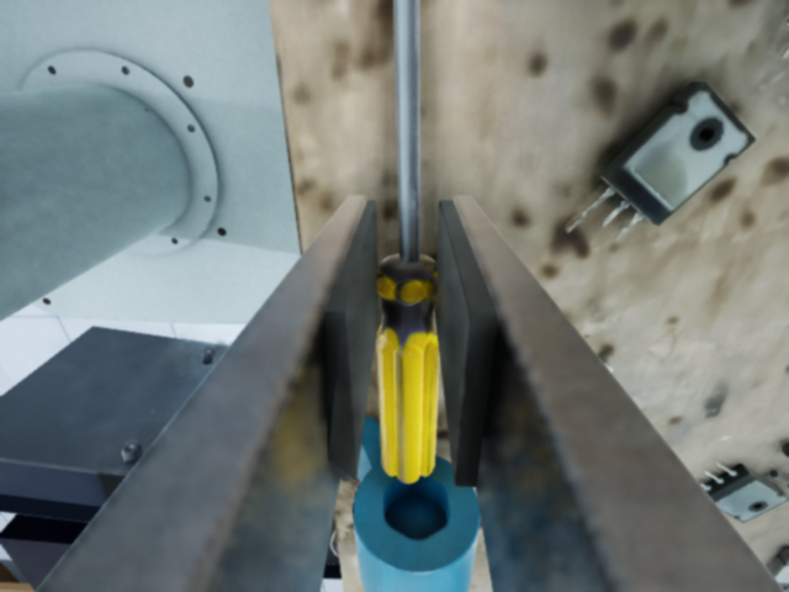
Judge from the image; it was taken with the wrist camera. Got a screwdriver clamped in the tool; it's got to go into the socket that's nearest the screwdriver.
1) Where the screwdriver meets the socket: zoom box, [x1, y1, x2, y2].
[250, 222, 620, 592]
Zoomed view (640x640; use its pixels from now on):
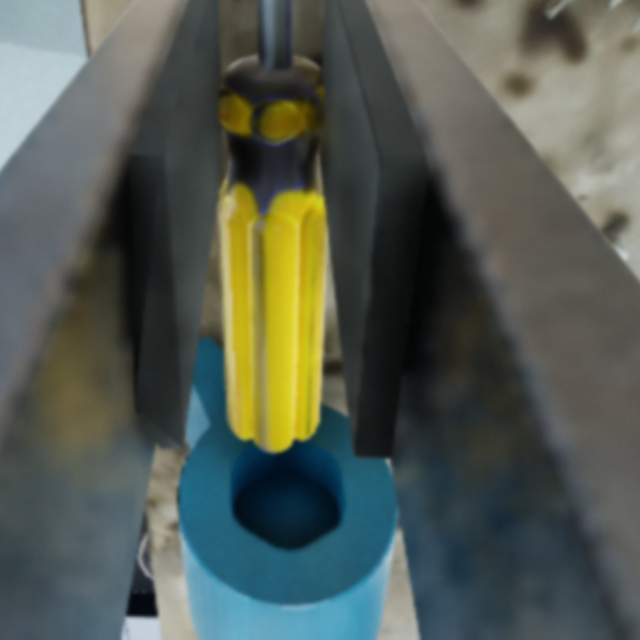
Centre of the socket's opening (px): (286, 487)
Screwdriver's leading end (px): (273, 417)
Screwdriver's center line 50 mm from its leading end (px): (272, 181)
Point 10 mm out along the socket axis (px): (287, 450)
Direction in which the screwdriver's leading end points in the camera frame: [0.02, 0.89, 0.46]
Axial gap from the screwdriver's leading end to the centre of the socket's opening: 3.6 mm
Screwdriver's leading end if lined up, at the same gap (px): (287, 474)
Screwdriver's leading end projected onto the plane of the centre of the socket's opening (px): (273, 430)

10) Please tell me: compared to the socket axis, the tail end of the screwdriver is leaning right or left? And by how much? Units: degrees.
0°

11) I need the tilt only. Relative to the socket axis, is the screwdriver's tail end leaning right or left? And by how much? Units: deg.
0°

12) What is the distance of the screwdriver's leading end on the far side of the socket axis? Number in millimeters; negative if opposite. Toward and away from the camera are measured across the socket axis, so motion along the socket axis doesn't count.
10.9

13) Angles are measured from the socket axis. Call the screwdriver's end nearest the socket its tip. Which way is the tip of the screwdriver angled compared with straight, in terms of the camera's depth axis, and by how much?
Toward the camera, 3°

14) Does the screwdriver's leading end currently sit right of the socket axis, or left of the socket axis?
Left

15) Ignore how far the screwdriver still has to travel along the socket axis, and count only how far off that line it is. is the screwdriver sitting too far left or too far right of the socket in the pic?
too far left
